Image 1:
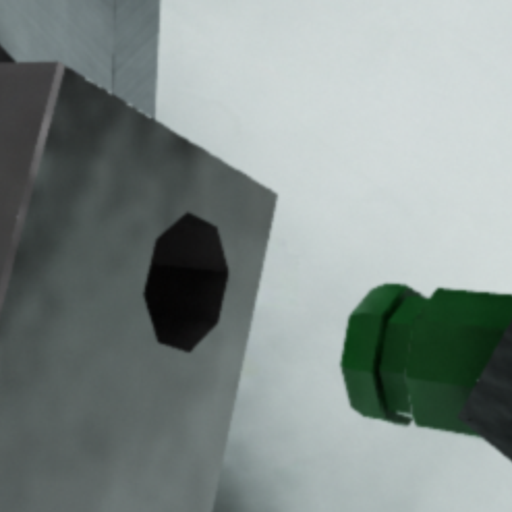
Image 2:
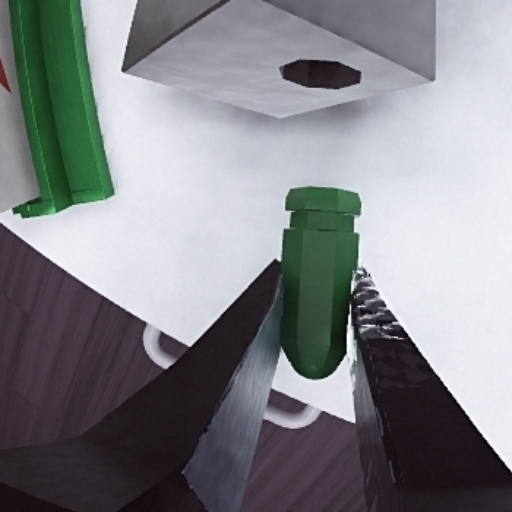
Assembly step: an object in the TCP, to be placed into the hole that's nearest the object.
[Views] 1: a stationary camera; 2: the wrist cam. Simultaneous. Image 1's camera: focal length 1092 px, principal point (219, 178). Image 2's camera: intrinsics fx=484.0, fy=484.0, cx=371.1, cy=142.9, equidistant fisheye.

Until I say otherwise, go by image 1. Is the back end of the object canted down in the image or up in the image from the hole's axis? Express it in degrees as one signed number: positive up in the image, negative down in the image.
+1
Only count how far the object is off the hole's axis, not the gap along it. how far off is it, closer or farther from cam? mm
farther, 7.4 mm
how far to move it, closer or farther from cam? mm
closer, 7.4 mm
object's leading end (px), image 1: (370, 351)
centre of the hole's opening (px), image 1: (188, 282)
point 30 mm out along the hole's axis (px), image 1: (385, 306)
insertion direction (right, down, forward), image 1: [-0.82, -0.04, 0.57]
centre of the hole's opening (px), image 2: (320, 75)
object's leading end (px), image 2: (324, 191)
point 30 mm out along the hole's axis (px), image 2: (310, 209)
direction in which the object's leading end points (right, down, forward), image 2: [0.05, -0.97, 0.24]
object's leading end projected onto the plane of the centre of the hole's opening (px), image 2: (332, 89)
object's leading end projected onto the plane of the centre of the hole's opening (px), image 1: (213, 328)
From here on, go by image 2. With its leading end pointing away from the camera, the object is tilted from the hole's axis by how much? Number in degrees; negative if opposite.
+1
